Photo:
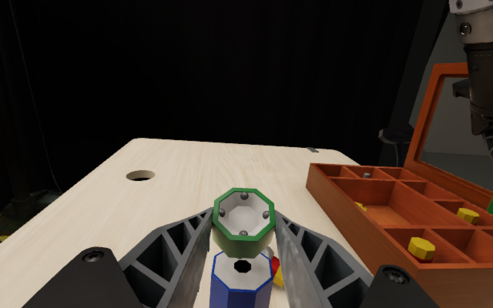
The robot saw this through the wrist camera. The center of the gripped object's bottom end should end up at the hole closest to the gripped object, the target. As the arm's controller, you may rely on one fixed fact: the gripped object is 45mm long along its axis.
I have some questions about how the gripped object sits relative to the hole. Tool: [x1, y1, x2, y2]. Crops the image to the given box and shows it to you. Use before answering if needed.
[190, 200, 290, 300]
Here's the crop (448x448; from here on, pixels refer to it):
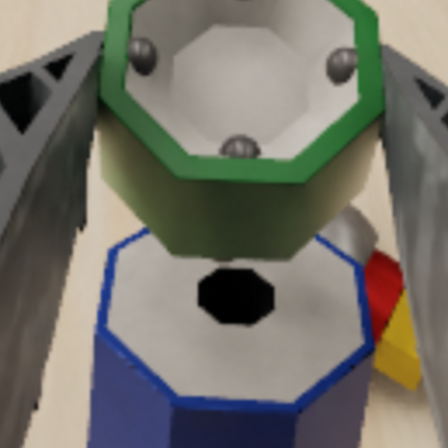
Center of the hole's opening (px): (236, 295)
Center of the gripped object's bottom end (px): (222, 243)
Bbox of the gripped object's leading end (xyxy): [198, 220, 246, 267]
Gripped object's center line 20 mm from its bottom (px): (230, 169)
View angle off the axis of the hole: 47.1°
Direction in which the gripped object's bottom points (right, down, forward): [-0.07, 0.74, 0.67]
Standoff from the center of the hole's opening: 0.0058 m
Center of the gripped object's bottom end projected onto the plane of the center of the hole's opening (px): (218, 277)
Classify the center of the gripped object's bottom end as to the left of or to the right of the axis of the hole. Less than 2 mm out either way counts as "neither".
Left
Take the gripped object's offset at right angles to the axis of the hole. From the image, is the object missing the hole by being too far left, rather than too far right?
Yes
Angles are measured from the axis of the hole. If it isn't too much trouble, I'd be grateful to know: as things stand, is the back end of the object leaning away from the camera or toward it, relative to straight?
Toward
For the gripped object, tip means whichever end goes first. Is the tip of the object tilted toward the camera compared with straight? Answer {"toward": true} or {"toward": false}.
{"toward": false}
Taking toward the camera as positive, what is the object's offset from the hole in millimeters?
-2.8 mm
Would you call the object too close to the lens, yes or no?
No
